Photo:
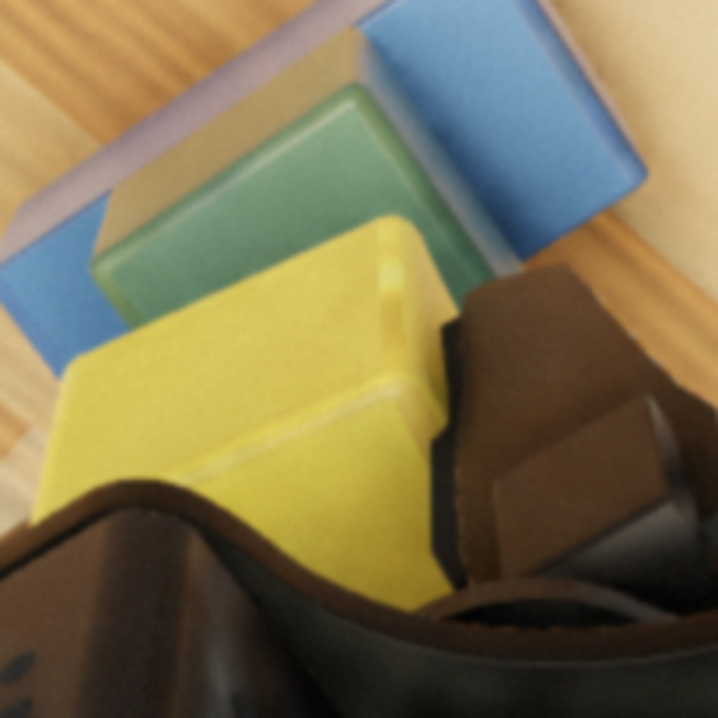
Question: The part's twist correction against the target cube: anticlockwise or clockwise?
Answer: The twist correction is anticlockwise.
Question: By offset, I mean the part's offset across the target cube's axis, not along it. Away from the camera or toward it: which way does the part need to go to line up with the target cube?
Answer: toward
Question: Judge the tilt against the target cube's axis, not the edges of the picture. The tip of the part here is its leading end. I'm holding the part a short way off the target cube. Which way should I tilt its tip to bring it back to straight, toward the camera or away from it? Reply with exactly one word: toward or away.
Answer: away
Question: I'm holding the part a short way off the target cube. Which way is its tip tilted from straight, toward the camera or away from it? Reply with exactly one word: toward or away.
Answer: toward
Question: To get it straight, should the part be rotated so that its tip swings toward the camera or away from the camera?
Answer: Away from the camera
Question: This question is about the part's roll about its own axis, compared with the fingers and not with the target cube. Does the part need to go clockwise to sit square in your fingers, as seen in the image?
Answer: No
